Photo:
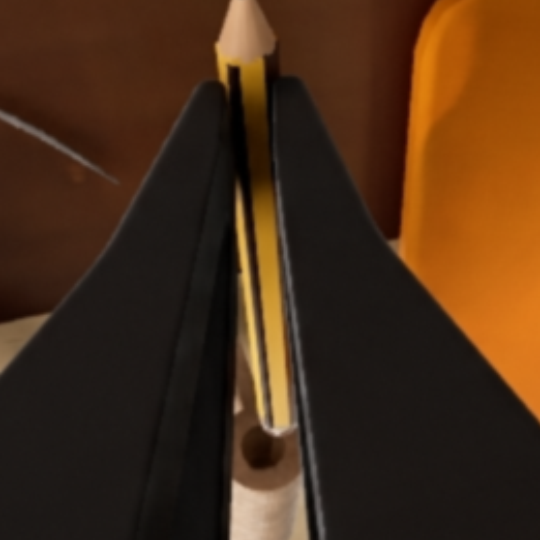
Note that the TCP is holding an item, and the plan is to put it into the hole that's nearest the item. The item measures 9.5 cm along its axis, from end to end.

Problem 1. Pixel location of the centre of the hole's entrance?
(263, 446)
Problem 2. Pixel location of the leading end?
(279, 420)
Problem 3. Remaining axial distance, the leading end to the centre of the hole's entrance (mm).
8.6 mm
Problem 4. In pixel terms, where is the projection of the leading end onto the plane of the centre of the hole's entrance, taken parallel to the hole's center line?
(275, 448)
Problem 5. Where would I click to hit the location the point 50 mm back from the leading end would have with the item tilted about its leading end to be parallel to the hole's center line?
(308, 217)
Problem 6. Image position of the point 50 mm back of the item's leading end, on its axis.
(264, 237)
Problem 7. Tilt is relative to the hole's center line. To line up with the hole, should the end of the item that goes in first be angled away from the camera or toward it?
toward
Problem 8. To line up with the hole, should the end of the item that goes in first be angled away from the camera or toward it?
toward
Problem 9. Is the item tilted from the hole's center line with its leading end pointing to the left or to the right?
Right
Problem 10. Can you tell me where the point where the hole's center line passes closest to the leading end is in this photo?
(266, 418)
